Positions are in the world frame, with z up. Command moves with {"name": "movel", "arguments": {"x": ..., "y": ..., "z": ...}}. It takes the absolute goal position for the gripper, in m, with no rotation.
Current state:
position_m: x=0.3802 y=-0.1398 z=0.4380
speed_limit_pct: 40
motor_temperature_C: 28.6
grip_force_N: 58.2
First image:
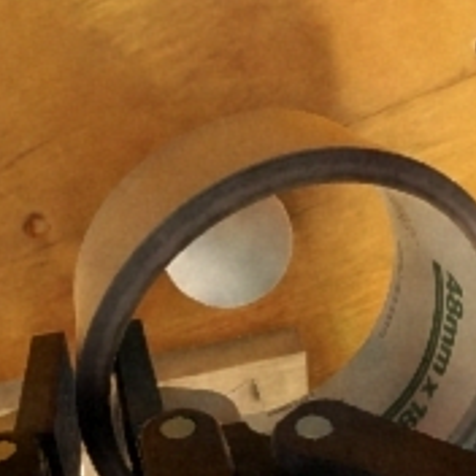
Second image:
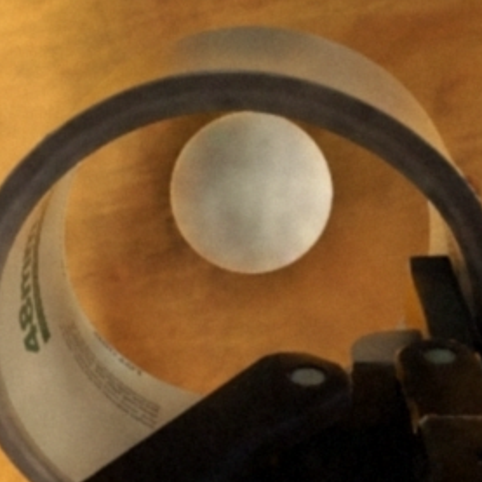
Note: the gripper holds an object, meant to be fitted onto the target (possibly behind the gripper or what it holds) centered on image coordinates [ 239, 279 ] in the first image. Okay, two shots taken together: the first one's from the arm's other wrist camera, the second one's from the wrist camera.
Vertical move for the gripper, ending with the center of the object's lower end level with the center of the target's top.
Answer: {"name": "movel", "arguments": {"x": 0.3802, "y": -0.1398, "z": 0.4241}}
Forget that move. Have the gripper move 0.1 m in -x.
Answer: {"name": "movel", "arguments": {"x": 0.2802, "y": -0.1398, "z": 0.4380}}
